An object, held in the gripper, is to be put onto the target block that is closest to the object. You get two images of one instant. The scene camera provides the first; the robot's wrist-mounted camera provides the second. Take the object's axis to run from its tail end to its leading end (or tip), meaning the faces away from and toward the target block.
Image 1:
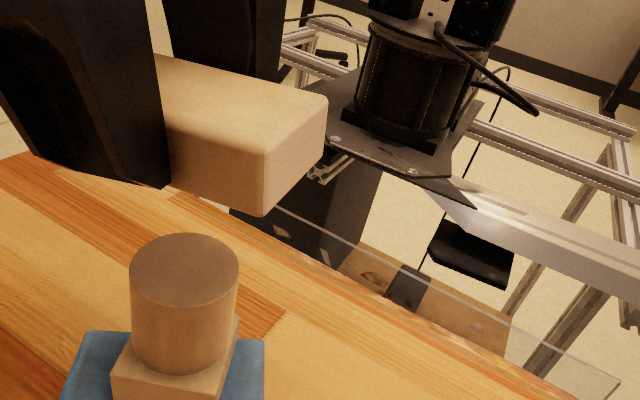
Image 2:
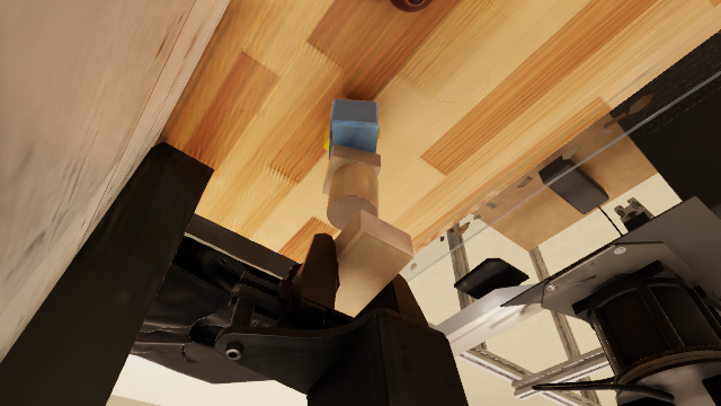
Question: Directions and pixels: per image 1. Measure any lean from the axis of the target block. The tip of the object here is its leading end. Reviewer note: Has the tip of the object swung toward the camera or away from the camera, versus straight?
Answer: The tip has swung 2° toward the camera.
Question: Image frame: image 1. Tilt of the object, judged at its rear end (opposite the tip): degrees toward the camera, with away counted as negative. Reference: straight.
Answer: -2°
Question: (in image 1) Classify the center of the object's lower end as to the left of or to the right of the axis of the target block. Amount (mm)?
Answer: Left, 4 mm
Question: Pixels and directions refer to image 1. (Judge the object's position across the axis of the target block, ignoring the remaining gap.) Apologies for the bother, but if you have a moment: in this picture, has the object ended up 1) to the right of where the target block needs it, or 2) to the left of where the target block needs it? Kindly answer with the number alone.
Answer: 2
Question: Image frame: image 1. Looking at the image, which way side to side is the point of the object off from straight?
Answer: Right
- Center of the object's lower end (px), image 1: x=176, y=148
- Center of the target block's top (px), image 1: x=186, y=265
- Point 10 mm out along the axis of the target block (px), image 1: x=188, y=237
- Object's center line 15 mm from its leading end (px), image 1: x=170, y=84
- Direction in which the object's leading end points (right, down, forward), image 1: [-0.09, 0.82, 0.56]
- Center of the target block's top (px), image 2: x=352, y=215
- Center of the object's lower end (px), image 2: x=350, y=262
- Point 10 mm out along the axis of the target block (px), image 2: x=351, y=228
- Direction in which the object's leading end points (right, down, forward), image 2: [0.00, -0.58, 0.81]
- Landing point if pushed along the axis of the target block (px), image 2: x=352, y=210
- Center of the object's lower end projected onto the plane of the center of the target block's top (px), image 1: x=172, y=264
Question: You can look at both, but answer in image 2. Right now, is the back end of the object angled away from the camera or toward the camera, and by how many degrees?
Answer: Toward the camera, 7 degrees
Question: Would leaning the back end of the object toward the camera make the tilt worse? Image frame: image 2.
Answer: Yes
